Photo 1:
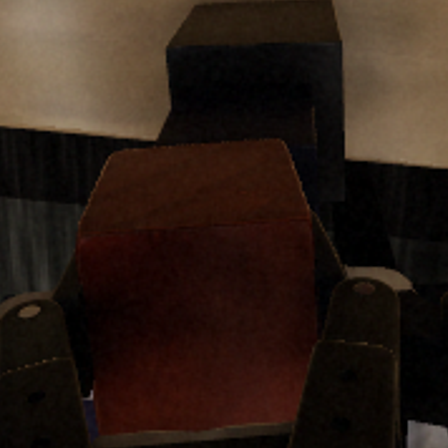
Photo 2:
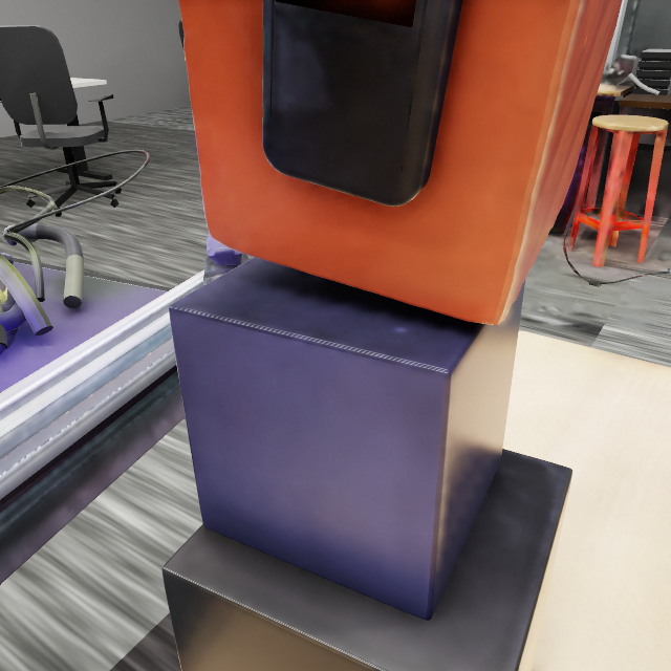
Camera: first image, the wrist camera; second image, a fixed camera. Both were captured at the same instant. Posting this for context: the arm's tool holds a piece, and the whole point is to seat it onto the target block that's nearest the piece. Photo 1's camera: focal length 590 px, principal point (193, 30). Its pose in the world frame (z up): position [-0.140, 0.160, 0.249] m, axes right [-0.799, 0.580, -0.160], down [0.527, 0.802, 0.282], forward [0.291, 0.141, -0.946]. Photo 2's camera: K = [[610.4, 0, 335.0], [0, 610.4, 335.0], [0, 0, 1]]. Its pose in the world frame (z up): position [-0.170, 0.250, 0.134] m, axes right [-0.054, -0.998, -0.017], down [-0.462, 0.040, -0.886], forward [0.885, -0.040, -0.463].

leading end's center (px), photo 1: (204, 225)
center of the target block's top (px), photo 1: (237, 218)
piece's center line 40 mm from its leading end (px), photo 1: (203, 309)
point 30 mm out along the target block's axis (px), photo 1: (226, 286)
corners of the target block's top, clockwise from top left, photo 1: (151, 146), (316, 146), (320, 289), (166, 282)
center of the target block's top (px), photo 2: (362, 278)
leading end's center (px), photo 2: (401, 219)
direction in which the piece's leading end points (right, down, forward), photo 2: [-0.02, 0.78, 0.62]
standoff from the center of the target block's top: 9 mm
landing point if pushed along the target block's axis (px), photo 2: (399, 265)
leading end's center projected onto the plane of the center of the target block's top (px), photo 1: (208, 207)

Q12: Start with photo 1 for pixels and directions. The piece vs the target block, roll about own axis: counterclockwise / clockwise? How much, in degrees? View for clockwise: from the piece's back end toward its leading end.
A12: counterclockwise, 0.8°

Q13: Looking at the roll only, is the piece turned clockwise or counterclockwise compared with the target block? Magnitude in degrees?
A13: counterclockwise, 0.8°

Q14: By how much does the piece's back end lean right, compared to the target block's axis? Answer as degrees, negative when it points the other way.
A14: 6.6

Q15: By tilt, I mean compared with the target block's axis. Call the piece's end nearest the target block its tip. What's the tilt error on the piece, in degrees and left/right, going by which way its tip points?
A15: 6.6° left

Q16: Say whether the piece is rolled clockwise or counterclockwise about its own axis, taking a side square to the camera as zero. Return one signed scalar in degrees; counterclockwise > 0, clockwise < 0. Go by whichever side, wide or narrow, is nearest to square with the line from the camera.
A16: 5.0

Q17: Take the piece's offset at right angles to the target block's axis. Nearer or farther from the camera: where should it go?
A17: farther

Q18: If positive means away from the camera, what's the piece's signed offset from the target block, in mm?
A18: -2 mm

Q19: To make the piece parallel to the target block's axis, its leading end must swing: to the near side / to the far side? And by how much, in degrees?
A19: near side, 9.2°

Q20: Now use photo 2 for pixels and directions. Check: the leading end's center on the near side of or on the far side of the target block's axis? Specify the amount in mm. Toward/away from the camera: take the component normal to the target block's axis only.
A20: far side, 6 mm

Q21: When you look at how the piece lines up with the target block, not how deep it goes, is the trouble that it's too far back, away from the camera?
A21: Yes

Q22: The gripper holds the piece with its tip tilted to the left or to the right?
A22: The tip is tilted to the left.

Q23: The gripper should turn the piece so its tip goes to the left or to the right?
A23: So the tip goes to the right.
